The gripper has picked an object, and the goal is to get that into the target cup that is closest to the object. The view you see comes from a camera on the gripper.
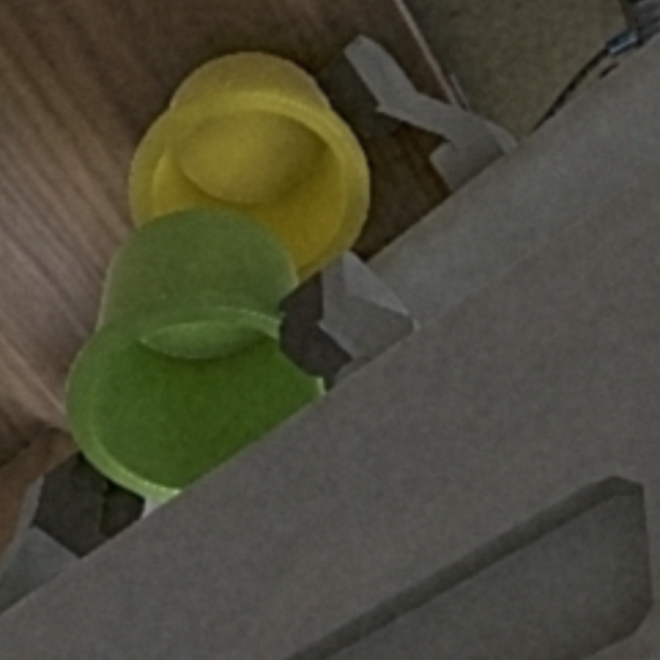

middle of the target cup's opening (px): (249, 199)
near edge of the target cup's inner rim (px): (253, 109)
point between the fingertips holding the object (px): (208, 391)
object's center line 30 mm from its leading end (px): (205, 384)
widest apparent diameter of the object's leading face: 191 px
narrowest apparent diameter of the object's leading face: 151 px
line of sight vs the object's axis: 37°
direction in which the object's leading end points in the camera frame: [-0.03, -0.58, 0.81]
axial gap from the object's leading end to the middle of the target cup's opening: 29.1 mm
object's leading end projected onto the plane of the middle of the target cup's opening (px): (205, 216)

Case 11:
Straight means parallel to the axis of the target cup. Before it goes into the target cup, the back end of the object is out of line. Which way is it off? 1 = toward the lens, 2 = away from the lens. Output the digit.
2

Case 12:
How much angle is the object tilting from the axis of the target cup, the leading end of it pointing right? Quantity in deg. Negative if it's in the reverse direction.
-3

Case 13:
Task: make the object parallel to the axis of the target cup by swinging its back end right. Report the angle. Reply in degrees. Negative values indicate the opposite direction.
-3

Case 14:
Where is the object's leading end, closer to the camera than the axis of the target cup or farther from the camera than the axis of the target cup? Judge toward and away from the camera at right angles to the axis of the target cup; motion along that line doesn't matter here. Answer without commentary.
farther

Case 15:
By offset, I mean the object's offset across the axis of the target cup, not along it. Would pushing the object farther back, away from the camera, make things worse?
Yes
